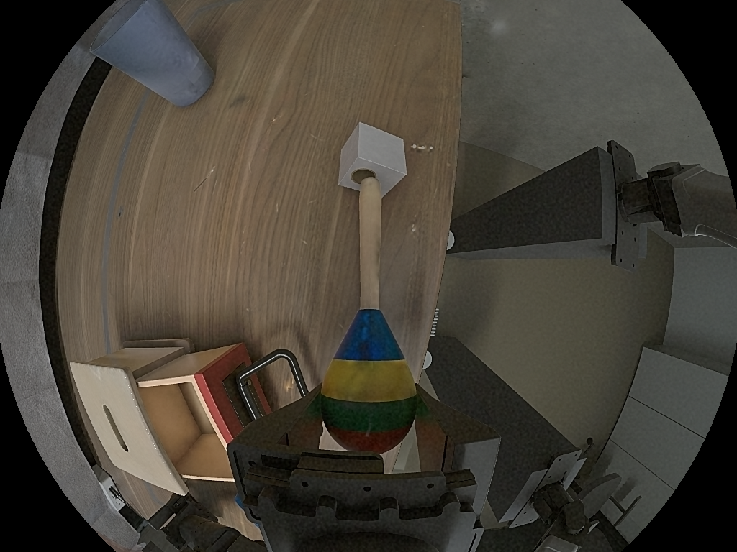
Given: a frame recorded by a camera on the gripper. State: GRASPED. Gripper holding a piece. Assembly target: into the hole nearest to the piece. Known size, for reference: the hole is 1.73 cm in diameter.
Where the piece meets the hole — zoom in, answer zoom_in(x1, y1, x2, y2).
zoom_in(320, 160, 420, 260)
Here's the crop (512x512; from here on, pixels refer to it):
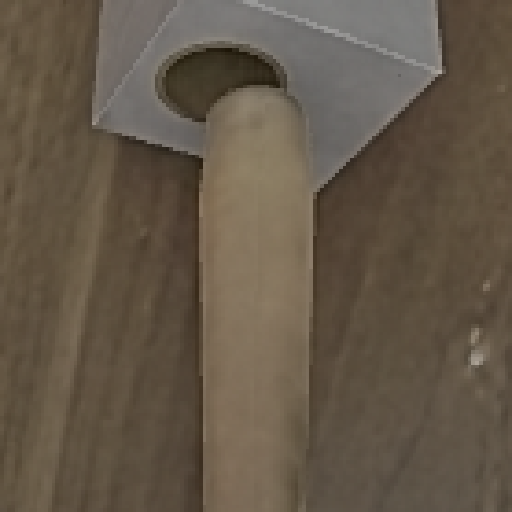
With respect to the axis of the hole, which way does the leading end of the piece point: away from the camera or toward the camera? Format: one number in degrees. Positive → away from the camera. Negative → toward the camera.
-1
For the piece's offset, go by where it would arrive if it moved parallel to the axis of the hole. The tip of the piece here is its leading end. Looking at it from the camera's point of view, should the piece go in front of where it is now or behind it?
front
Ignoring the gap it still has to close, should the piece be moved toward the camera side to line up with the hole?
Yes
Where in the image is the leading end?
(258, 106)
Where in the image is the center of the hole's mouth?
(221, 84)
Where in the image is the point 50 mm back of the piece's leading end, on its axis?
(255, 403)
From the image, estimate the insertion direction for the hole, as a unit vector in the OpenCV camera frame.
[0.00, -0.96, 0.29]
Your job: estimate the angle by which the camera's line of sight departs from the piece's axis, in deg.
53°
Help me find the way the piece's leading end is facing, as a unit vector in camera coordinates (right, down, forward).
[0.01, -0.96, 0.28]
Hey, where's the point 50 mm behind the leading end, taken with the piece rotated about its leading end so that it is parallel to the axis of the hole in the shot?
(257, 401)
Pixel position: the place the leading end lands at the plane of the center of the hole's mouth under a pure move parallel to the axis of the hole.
(258, 98)
